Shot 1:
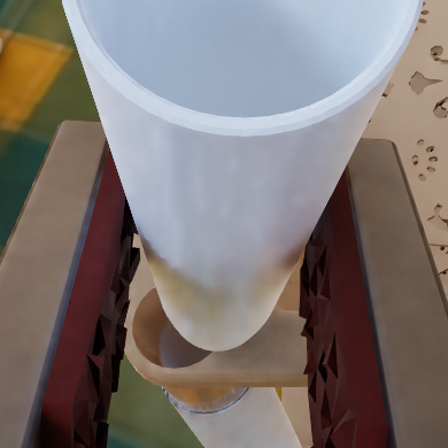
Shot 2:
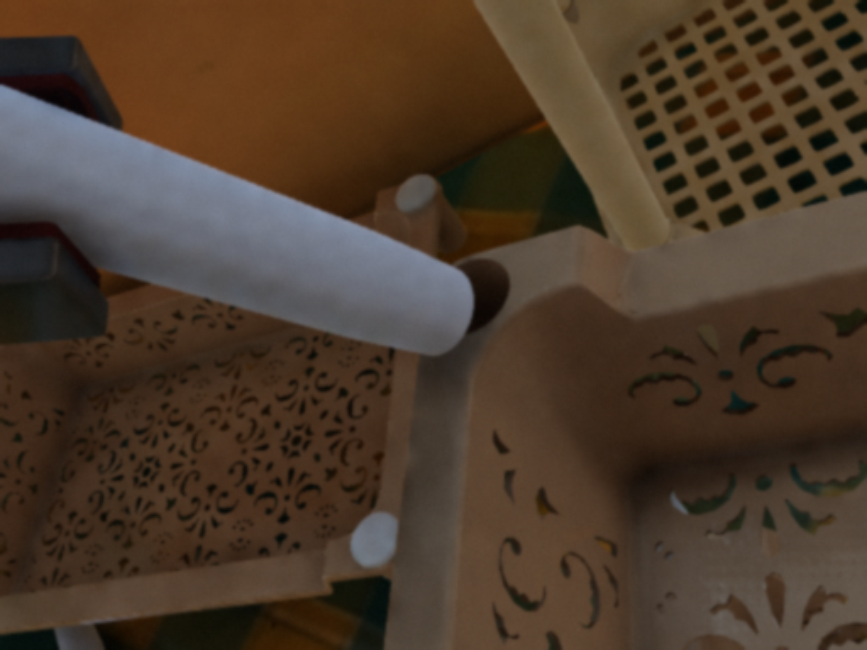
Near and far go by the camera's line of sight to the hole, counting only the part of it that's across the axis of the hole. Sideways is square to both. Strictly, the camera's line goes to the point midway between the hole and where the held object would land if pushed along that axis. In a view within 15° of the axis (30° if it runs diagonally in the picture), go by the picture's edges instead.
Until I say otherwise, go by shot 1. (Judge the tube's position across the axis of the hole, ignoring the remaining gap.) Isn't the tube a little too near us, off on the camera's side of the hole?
Yes
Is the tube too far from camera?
No
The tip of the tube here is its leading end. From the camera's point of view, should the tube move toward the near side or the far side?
Toward the far side.
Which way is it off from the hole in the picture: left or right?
Right
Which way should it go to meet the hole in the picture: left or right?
Left
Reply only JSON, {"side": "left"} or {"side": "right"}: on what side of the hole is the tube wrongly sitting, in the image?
{"side": "right"}
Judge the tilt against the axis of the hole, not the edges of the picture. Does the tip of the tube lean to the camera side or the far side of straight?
It leans to the far side, by 22°.
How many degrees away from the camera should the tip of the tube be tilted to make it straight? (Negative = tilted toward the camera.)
-22°
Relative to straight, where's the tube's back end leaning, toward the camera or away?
It's leaning toward the camera.
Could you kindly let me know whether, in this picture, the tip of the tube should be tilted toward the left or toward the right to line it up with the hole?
The tip should be tilted toward the right.
